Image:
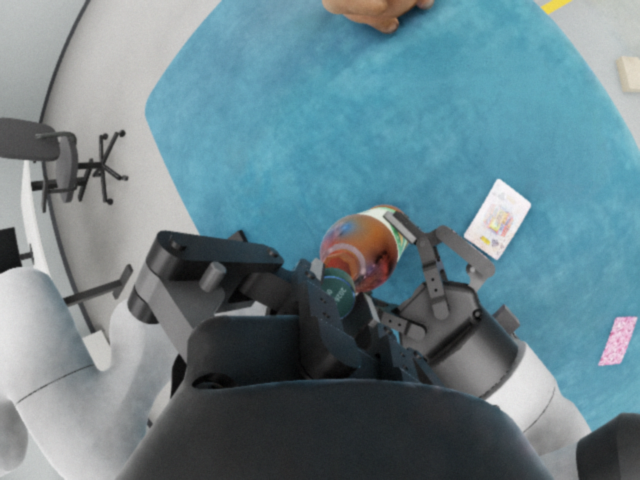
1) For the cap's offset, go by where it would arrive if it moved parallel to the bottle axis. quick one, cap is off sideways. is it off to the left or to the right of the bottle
to the right
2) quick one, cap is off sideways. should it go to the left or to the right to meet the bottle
to the left
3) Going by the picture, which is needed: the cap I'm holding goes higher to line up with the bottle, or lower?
higher
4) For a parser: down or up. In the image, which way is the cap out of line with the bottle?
down
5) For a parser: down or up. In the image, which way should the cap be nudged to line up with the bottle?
up
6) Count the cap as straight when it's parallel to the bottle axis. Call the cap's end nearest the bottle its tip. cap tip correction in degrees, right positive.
18.2
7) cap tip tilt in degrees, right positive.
-18.2
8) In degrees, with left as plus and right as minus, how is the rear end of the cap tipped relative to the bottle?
-18.2°
